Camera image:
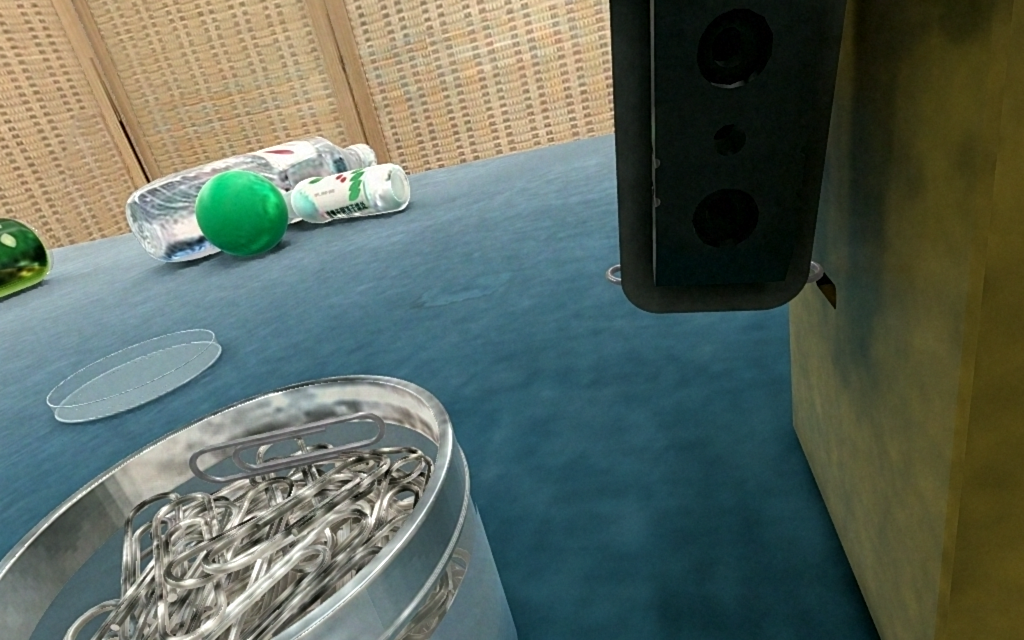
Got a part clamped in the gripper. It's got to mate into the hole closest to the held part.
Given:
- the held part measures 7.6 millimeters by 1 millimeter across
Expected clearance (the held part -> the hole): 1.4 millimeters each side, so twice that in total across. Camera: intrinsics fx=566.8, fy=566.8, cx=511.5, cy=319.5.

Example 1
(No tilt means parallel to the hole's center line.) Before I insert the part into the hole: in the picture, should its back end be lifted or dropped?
Dropped
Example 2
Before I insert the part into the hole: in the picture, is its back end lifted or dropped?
Lifted
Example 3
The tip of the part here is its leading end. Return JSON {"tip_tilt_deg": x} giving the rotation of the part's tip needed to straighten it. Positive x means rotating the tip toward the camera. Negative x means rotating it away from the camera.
{"tip_tilt_deg": 4}
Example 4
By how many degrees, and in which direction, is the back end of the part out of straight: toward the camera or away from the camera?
4°, toward the camera
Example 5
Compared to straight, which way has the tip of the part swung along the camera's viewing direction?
Away from the camera
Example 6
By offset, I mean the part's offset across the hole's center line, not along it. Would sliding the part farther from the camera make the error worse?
No
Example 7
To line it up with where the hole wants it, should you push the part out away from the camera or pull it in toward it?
Push out
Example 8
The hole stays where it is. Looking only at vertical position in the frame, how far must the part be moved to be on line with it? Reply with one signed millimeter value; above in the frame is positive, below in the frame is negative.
-2.3 mm
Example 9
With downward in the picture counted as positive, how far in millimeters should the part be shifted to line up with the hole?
+2.3 mm
